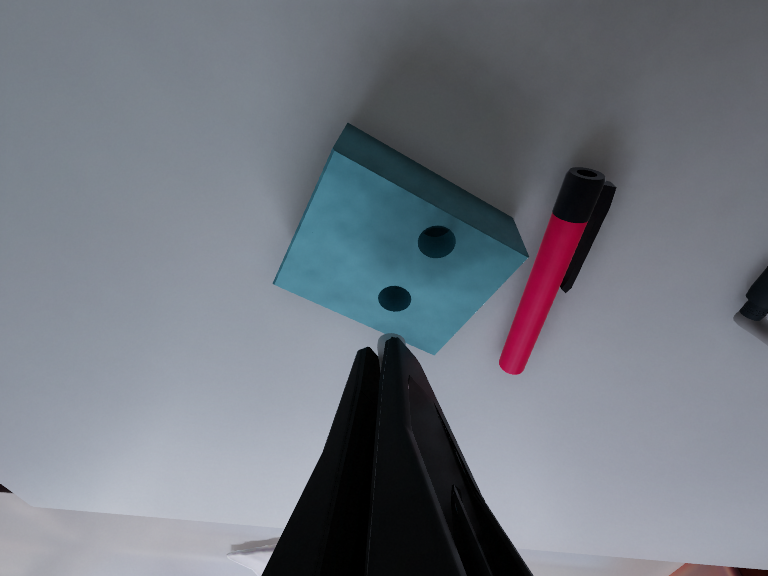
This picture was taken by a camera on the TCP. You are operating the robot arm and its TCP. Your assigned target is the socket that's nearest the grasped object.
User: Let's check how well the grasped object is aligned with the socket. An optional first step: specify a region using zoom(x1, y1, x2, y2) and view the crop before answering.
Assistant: zoom(330, 280, 440, 390)
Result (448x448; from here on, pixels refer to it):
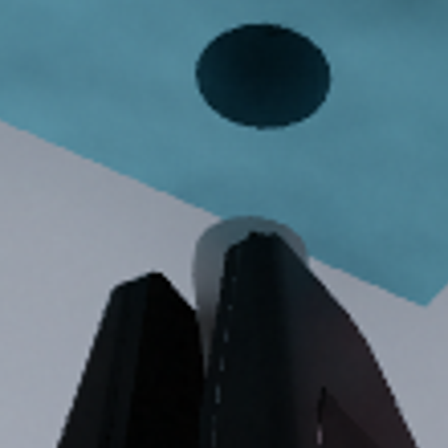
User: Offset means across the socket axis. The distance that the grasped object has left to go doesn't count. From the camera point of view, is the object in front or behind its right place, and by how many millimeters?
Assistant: Behind, 4.9 mm
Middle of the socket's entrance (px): (263, 77)
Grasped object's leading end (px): (251, 255)
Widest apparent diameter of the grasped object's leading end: 114 px
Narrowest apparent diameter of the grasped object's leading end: 78 px
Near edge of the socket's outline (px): (267, 23)
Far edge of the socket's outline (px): (258, 129)
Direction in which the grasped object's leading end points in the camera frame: [0.07, -0.63, 0.77]
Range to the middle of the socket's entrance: 11.1 cm
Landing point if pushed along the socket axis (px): (262, 128)
